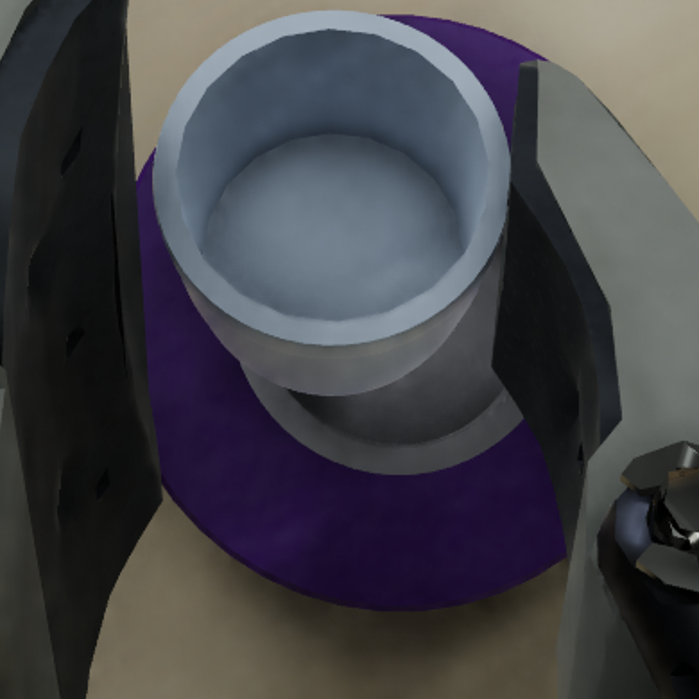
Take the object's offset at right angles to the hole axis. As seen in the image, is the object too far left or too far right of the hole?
Too far left
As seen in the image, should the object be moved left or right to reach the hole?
Right
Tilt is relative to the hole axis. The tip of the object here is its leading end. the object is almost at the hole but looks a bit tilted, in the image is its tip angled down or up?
its tip is angled down.
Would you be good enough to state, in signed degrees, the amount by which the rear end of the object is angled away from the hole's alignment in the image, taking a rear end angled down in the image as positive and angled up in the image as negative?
-13.3°
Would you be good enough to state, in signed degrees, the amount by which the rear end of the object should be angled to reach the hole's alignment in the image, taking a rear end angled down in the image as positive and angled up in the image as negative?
+13.3°
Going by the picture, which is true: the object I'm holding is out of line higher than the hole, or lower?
higher
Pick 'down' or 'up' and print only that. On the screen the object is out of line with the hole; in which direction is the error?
up
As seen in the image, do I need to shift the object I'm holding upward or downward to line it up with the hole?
downward
